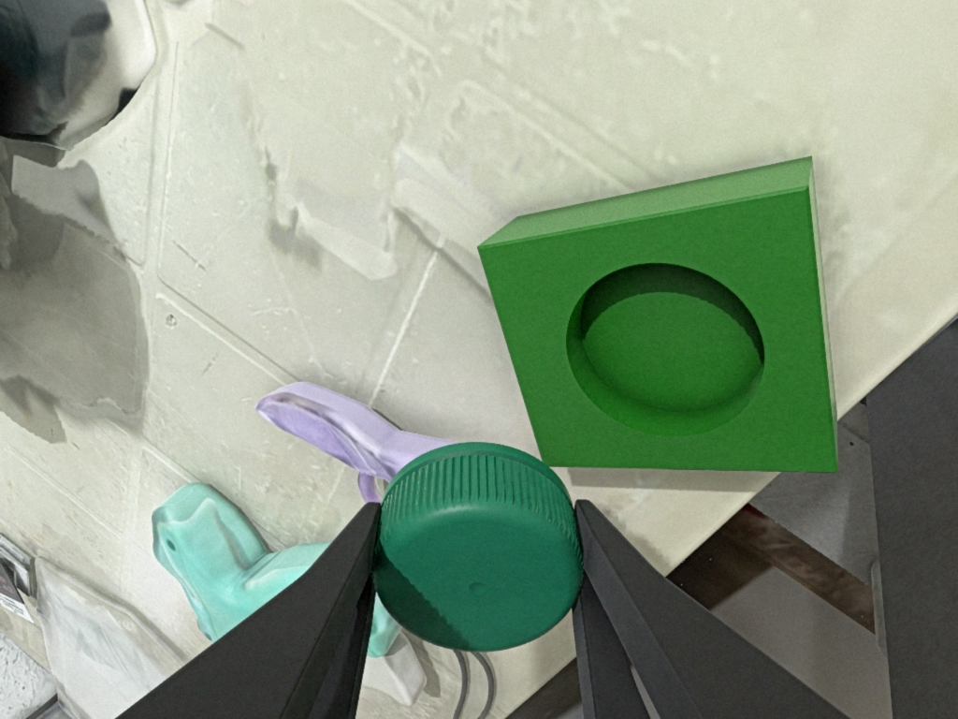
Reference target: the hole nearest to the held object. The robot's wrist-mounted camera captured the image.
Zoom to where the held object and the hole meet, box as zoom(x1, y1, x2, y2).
zoom(260, 120, 800, 660)
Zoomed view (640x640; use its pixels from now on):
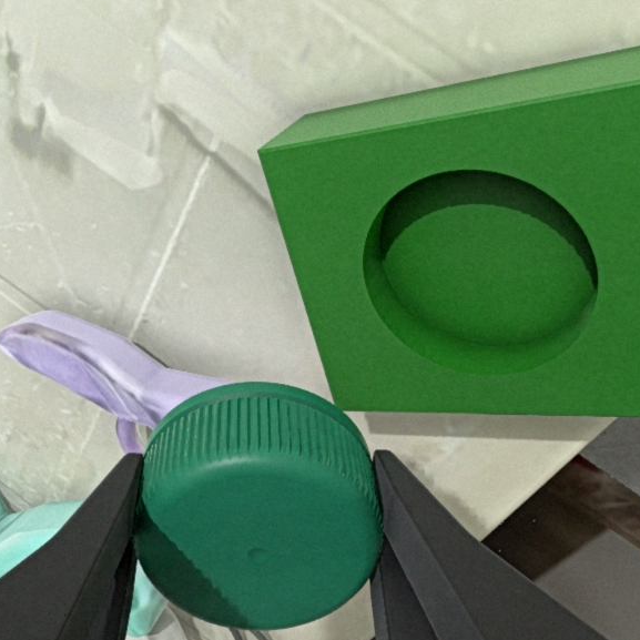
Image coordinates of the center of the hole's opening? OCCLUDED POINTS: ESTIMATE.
(472,278)
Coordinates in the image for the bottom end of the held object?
(256,475)
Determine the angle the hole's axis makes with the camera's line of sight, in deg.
30
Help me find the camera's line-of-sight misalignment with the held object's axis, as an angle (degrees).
43
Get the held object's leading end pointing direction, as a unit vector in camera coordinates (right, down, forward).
[0.01, -0.48, 0.88]
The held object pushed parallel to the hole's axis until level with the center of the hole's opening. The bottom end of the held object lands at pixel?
(334,357)
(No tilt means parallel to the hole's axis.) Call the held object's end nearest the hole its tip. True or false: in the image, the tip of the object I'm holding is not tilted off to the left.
False
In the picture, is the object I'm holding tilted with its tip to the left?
Yes
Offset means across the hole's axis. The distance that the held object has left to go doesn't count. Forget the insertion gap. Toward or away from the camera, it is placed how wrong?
Too far away from the camera
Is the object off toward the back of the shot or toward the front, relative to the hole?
Toward the back
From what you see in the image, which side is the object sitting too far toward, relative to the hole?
The left
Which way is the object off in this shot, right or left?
It's off to the left.
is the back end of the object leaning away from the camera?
no
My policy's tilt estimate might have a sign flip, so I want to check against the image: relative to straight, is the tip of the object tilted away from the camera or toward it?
The tip is tilted away from the camera.
